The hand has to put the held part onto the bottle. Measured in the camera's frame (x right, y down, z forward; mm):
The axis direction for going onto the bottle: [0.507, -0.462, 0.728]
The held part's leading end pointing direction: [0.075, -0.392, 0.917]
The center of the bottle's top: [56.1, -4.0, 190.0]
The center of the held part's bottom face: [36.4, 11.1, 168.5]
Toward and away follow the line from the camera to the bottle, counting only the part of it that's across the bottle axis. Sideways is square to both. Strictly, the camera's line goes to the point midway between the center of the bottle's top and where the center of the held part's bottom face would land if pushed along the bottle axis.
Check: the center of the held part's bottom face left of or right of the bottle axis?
Left
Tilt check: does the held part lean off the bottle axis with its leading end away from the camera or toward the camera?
Away
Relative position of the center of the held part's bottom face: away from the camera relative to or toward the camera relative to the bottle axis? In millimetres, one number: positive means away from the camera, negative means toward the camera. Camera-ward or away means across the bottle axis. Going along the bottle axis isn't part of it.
2.4
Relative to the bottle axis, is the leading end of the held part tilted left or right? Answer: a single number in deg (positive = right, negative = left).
-21
